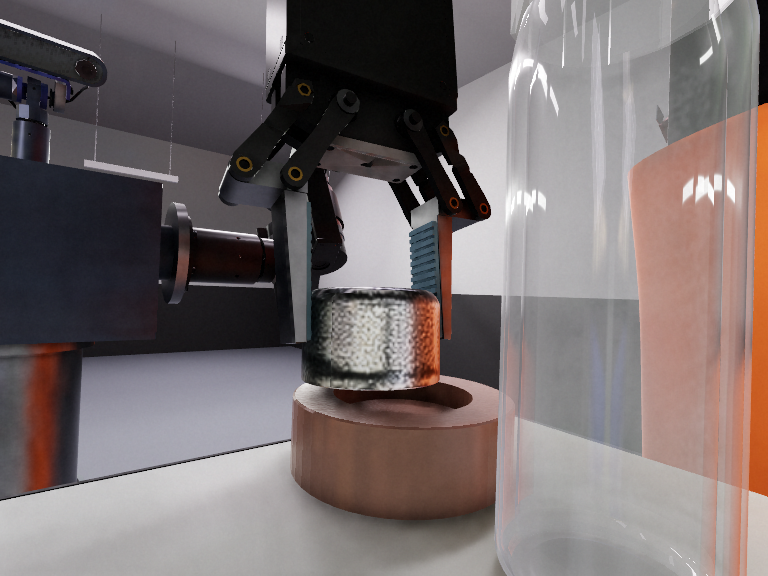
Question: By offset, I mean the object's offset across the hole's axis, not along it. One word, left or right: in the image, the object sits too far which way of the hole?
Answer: left
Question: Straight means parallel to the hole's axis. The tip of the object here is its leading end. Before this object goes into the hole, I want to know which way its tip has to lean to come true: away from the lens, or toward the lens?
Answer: Away from the lens
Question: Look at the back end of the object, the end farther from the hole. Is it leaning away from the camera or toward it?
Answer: Away
